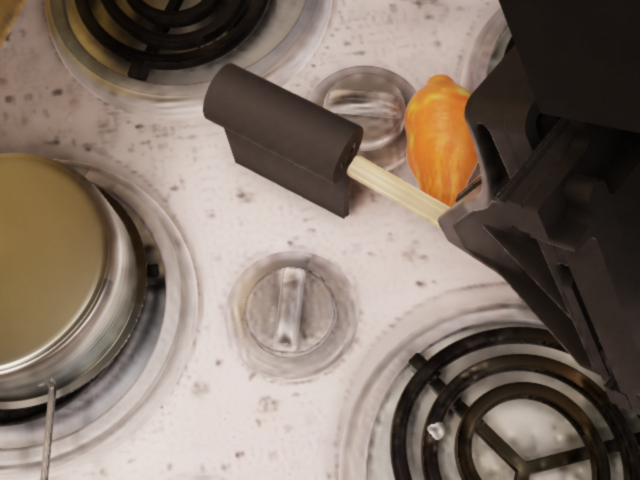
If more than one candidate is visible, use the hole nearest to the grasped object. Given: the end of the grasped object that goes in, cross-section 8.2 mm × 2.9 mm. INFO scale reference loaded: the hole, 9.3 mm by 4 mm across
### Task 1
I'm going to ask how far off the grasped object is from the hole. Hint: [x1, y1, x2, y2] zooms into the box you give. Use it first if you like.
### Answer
[320, 130, 420, 230]
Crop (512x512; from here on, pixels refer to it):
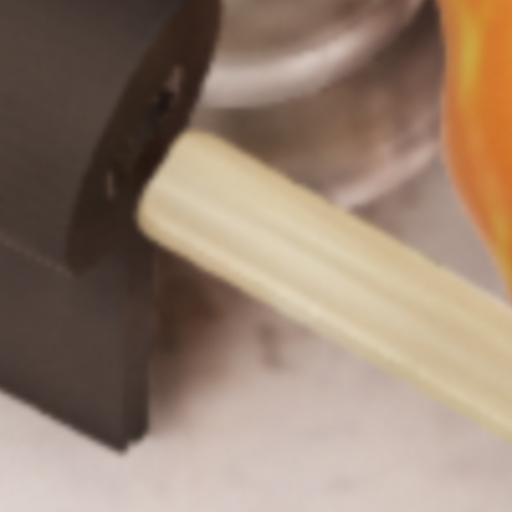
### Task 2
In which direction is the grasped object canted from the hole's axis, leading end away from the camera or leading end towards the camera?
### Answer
towards
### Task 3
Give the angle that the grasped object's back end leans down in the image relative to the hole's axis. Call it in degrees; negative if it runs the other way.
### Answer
3
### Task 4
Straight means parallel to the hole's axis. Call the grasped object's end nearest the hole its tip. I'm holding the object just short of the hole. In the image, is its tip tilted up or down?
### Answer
Up
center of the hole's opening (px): (144, 131)
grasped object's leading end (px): (160, 172)
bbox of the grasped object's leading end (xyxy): [129, 119, 190, 224]
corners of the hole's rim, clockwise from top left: (177, 67), (176, 94), (112, 195), (112, 169)
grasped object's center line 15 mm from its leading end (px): (344, 277)
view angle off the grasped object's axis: 83 deg
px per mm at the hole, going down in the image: 14.2
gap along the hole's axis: 2.5 mm
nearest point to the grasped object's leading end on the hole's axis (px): (175, 147)
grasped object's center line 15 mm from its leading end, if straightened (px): (347, 266)
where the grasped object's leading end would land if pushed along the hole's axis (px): (129, 156)
